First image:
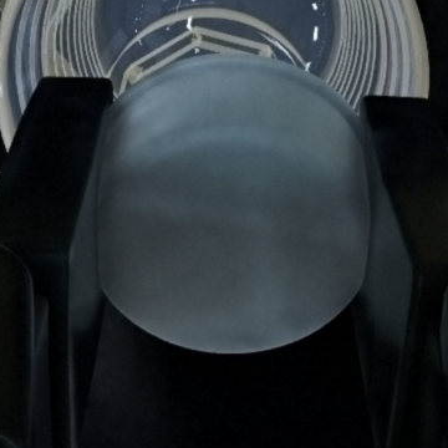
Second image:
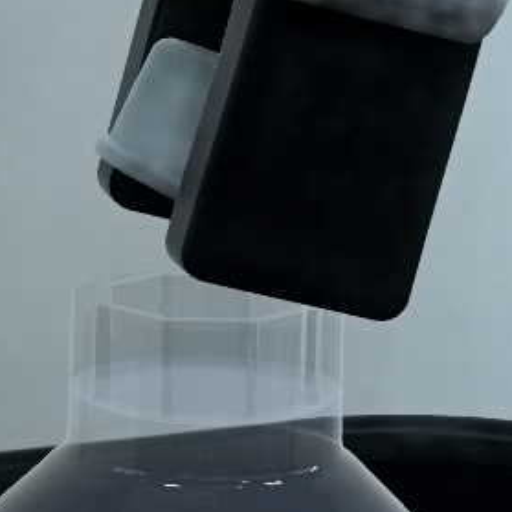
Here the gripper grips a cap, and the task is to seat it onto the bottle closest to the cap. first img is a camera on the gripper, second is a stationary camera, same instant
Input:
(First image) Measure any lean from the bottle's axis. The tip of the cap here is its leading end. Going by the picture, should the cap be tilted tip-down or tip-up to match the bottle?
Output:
tip-down
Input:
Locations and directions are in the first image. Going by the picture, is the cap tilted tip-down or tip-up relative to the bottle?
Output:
tip-up
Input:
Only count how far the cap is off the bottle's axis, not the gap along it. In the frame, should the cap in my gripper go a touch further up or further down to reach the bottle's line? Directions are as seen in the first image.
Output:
up
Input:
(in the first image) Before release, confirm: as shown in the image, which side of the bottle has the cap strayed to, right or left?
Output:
Right
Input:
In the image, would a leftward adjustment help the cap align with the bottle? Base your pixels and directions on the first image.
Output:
Yes
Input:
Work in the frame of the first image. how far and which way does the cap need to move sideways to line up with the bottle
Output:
2.4 mm left
